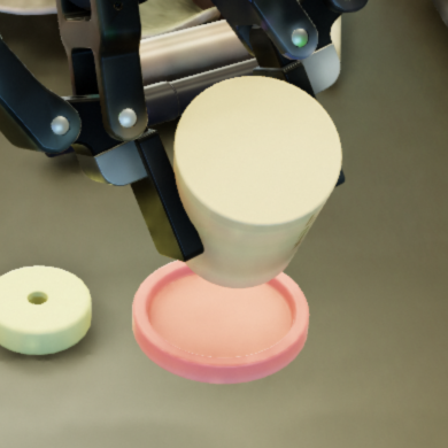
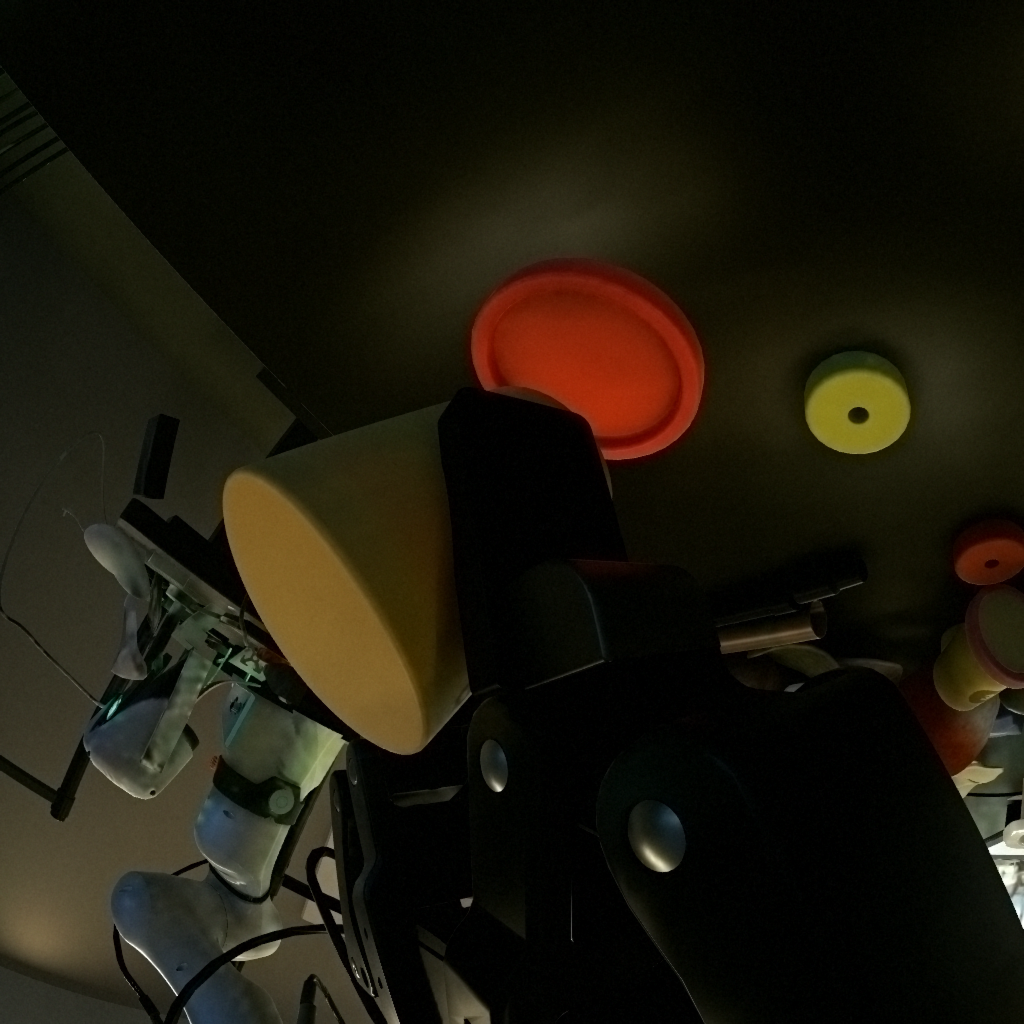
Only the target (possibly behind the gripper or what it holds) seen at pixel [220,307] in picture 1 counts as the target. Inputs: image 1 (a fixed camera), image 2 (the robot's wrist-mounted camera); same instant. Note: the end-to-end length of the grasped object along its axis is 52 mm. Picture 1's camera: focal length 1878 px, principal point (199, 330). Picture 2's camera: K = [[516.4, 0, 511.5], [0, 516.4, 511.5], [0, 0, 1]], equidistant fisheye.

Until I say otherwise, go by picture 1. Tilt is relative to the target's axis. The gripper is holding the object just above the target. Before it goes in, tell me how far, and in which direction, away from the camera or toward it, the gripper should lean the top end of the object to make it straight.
26.7 degrees, away from the camera
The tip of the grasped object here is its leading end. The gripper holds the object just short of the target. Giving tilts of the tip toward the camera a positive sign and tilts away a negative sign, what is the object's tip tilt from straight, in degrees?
-26.7°
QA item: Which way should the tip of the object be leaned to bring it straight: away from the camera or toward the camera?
The tip should be leaned 26.7° toward the camera.
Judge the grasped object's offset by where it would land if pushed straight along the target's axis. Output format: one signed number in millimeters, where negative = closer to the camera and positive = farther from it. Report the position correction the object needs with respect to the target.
-2
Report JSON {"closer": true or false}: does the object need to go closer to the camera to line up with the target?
{"closer": true}
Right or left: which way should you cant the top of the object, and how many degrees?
Left, 5.7 degrees
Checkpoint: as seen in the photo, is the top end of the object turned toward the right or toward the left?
right
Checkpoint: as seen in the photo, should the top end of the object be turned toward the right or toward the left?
left
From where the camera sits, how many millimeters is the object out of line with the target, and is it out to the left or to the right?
3 mm, to the right
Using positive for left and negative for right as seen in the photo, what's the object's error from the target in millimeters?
-3 mm
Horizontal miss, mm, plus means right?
3 mm
